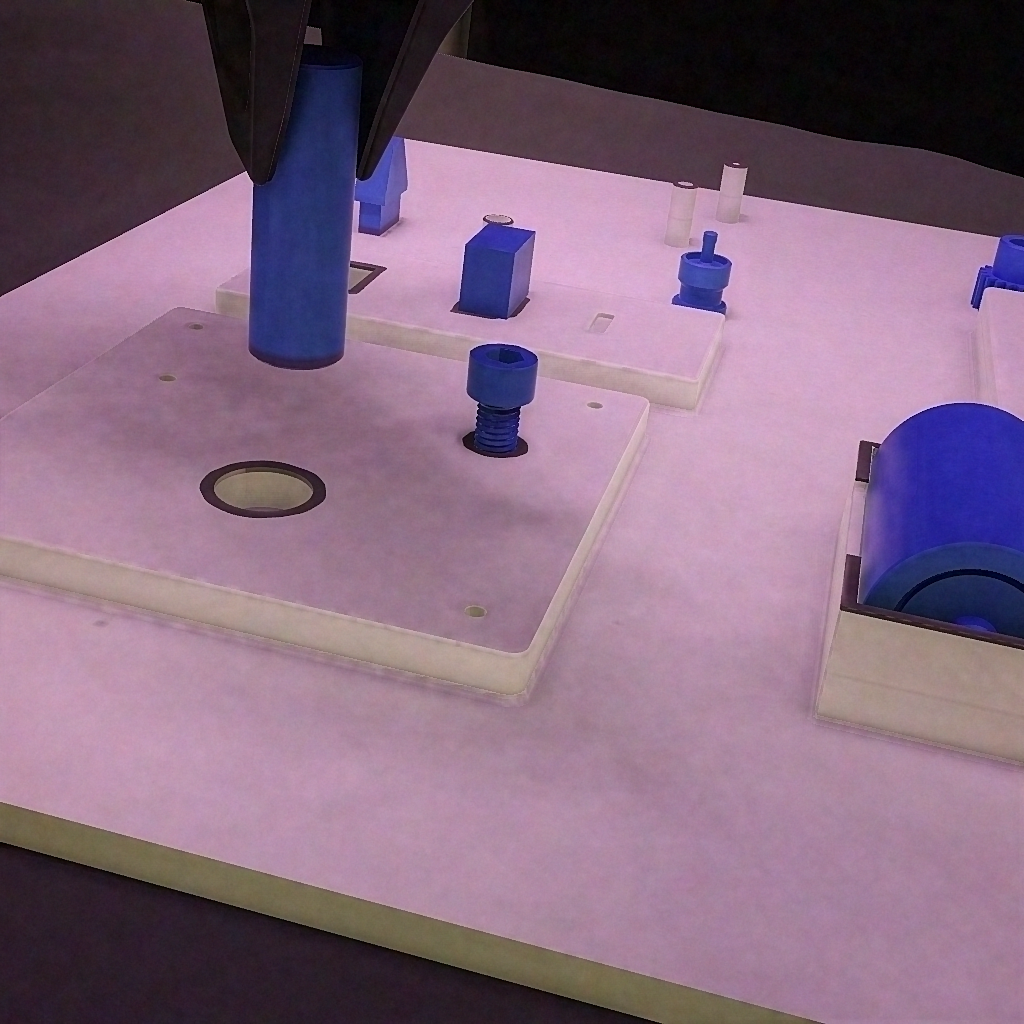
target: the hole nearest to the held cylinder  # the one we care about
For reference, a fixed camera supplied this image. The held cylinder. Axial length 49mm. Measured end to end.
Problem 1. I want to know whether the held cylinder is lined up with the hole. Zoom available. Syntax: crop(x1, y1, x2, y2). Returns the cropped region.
crop(10, 0, 610, 600)
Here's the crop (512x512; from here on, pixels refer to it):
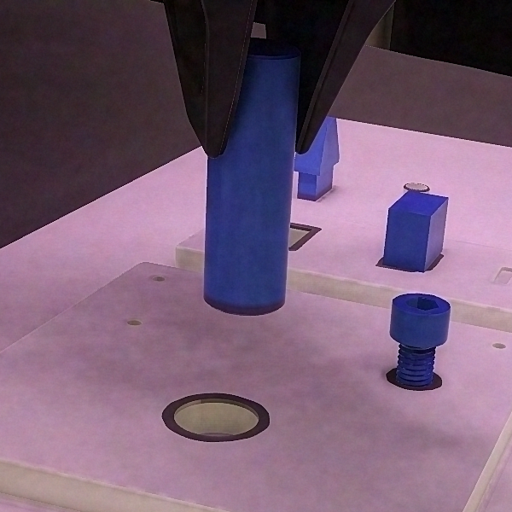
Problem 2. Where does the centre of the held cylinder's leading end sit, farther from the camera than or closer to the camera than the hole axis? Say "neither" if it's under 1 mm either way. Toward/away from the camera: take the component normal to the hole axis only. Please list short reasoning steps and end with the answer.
Leading end at (244, 300), hole at (216, 417)
Gap along the axis ≈ 24.4 mm
Pushed straight in, it lands at (240, 410)
Its miss has a component of 7.4 px farther from the camera
Scale that way ≈ 2.17 px/mm
Offset = 7.4 / 2.17 = 3.4 mm
So: farther
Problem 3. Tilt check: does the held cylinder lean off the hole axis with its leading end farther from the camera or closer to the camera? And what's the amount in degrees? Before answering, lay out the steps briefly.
If it were straight, the held cylinder would be seen about 69° from end-on
It's seen about 67° from end-on
Its top leans 69 - 67 = 2° closer to the camera, so its leading end points farther from the camera
So: farther, 2°
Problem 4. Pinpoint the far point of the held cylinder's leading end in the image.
(244, 285)
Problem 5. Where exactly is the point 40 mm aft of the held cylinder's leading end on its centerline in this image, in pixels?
(254, 98)
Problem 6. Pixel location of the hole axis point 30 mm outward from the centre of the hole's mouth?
(220, 278)
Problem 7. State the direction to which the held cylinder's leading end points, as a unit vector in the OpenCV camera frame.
[-0.12, 0.87, 0.47]
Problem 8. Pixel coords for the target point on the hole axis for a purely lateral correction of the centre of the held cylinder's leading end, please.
(219, 305)
